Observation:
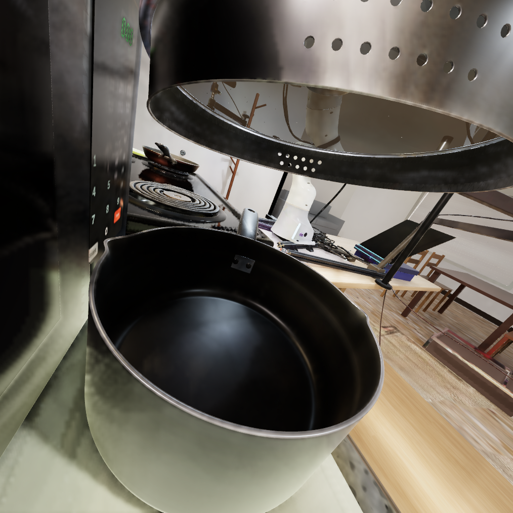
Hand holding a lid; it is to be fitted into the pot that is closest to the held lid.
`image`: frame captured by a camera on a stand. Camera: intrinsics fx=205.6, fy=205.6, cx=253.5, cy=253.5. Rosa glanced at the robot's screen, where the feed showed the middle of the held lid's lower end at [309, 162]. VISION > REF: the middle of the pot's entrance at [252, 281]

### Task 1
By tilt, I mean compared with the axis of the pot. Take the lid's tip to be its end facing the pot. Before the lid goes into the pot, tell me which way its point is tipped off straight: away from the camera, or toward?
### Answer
Toward

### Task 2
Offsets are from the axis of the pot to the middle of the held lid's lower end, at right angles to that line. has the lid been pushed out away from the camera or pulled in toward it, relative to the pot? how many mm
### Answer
pushed out away from the camera, 10.6 mm

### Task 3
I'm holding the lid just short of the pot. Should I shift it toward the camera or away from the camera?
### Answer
I should shift it toward the camera.

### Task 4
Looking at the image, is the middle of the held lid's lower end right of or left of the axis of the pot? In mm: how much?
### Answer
right, 5.4 mm

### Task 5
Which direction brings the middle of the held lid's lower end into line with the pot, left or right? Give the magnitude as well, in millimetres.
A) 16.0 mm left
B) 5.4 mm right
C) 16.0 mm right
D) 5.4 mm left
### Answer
D

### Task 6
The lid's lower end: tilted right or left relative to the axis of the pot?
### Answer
right
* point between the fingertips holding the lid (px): [344, 62]
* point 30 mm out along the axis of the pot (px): [265, 248]
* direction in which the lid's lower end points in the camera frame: [-0.21, 0.93, 0.30]
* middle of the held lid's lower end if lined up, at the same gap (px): [302, 158]
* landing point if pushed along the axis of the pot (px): [260, 278]
